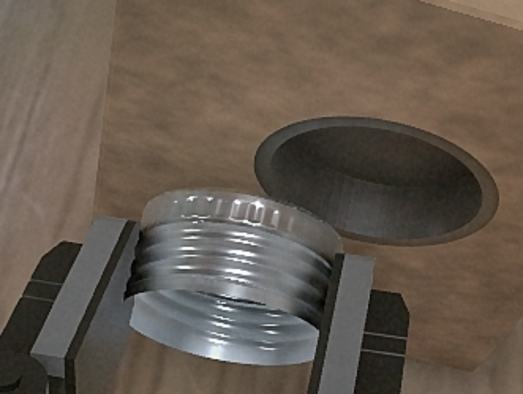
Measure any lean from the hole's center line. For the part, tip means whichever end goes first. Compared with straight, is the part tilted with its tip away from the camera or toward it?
It's tilted with its tip toward the camera.

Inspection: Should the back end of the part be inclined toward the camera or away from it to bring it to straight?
The back end should be inclined 4.6° toward the camera.

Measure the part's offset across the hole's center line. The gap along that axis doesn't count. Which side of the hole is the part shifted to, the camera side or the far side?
The far side, 12 mm.

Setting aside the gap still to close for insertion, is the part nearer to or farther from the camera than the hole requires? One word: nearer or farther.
farther

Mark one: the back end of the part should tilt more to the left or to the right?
left

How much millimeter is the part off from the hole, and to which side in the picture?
20 mm to the left

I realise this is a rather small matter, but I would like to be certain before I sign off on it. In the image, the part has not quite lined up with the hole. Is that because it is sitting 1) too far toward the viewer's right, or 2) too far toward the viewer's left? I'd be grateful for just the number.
2

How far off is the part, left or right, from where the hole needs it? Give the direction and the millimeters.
20 mm left
